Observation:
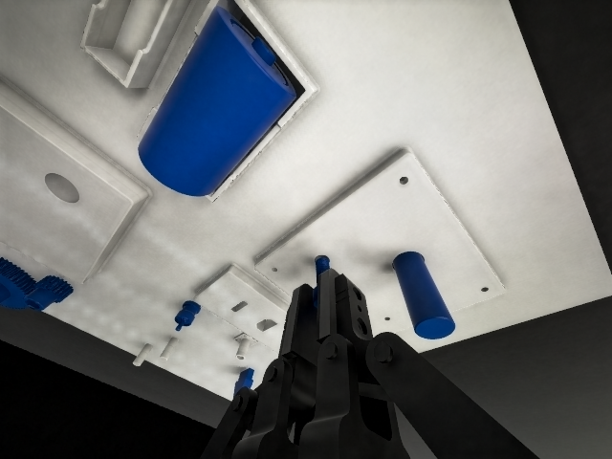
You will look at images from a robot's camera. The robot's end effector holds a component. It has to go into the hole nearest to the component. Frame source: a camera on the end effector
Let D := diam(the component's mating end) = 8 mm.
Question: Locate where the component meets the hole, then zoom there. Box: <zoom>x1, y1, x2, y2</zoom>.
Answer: <zoom>260, 210, 360, 310</zoom>
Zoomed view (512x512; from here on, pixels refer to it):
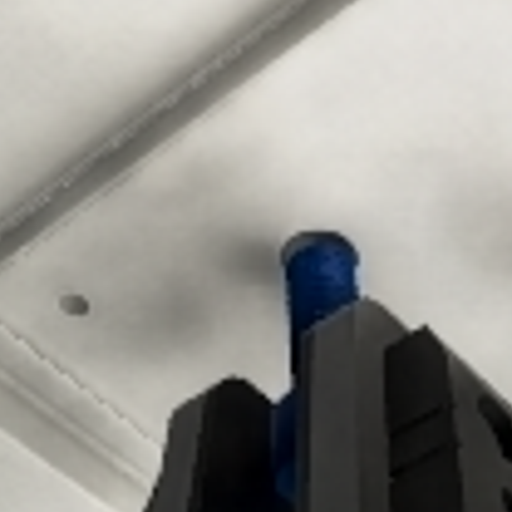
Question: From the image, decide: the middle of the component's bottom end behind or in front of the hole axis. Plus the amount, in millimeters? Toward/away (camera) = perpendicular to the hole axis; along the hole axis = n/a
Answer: behind, 0.1 mm
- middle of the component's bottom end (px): (320, 266)
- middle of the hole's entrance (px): (319, 259)
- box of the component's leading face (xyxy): [285, 241, 354, 289]
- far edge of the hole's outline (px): (317, 287)
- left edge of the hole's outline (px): (280, 256)
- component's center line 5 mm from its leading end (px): (323, 299)
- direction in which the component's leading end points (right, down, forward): [-0.01, -0.64, 0.77]
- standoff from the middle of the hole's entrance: 0.9 mm
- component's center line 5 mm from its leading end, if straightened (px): (318, 295)
